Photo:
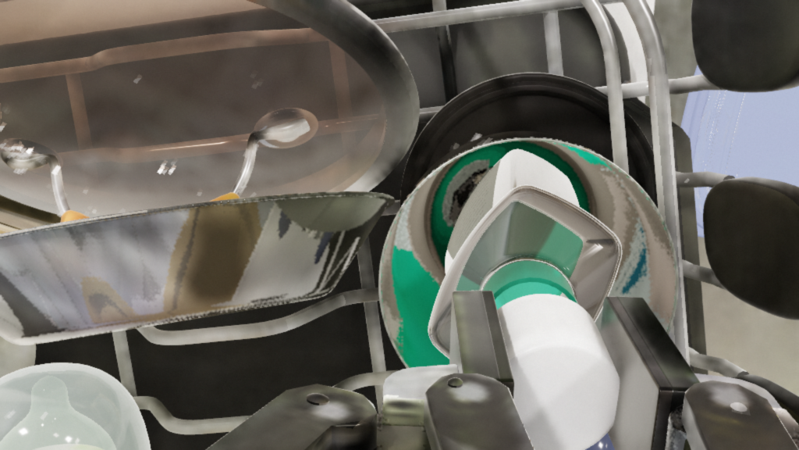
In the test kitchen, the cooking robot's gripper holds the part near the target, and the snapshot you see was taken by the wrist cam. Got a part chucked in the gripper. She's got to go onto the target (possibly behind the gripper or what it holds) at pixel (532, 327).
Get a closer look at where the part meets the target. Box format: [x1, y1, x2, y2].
[480, 210, 720, 450]
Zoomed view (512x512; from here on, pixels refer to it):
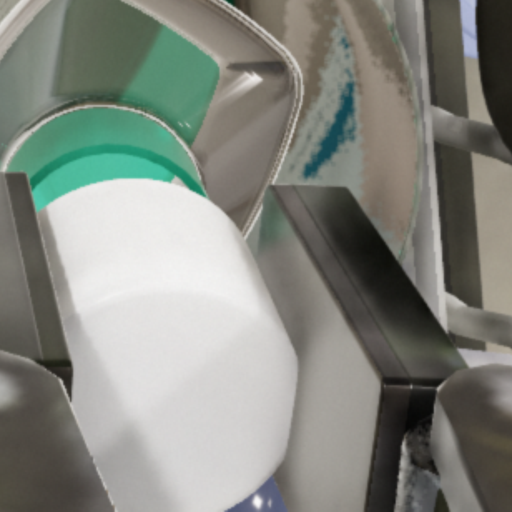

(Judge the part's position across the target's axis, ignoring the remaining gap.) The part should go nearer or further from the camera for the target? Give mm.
Nearer, 1.6 mm.

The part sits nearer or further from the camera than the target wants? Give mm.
Further, 1.6 mm.

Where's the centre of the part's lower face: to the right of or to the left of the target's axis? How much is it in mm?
0.3 mm right
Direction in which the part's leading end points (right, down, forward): [-0.02, -0.38, 0.93]
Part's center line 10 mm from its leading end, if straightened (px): [131, 334]
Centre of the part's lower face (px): [123, 297]

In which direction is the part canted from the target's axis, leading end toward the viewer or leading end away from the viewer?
Toward
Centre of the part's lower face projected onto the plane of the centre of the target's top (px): [117, 266]
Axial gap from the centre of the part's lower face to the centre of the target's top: 9.1 mm
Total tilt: 13.6°
